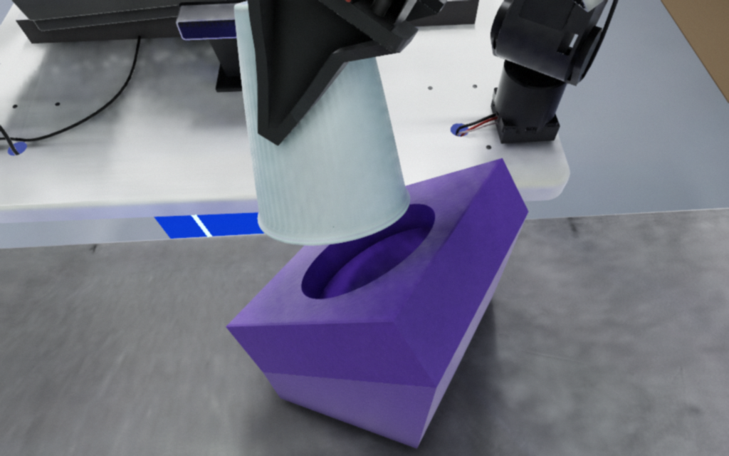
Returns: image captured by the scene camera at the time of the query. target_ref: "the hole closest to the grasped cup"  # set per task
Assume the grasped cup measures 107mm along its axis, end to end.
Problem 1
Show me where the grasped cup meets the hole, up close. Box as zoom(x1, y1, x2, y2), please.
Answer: zoom(220, 70, 520, 370)
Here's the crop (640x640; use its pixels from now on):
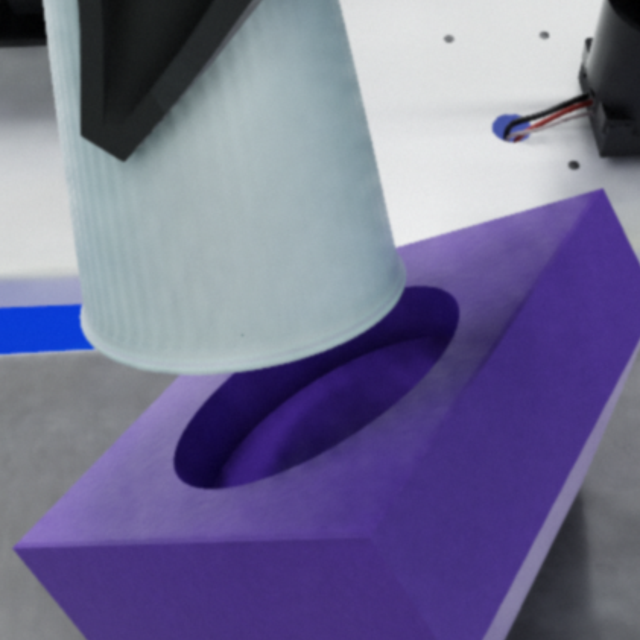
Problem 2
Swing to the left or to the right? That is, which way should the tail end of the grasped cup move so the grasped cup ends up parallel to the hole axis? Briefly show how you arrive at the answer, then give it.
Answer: Leading end at (244, 292)
50 mm back along its center line: (211, 103)
If it were straight, that would be at (136, 124)
The difference has a component of 73.3 px to the right
At about 4.18 px/mm, that's 73.3 / 4.18 = 17.5 mm
Its tail end leans asin(17.5 / 50) = 20° that way, so its leading end points to the left
Answer: Left
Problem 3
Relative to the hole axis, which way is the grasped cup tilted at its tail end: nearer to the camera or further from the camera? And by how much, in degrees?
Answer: 13 deg nearer
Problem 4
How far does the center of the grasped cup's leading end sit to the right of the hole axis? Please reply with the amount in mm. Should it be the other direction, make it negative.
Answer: -2.7
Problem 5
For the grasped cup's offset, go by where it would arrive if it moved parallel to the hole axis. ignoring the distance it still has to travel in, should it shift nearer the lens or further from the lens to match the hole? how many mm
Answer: further from the lens, 6.9 mm
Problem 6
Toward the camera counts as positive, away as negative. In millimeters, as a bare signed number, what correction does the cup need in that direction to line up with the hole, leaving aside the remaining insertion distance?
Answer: -6.9
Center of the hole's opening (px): (312, 379)
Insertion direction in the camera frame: [0.51, 0.80, 0.33]
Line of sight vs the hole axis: 69 deg
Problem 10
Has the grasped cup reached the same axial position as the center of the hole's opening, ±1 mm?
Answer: No
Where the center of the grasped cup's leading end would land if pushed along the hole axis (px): (309, 392)
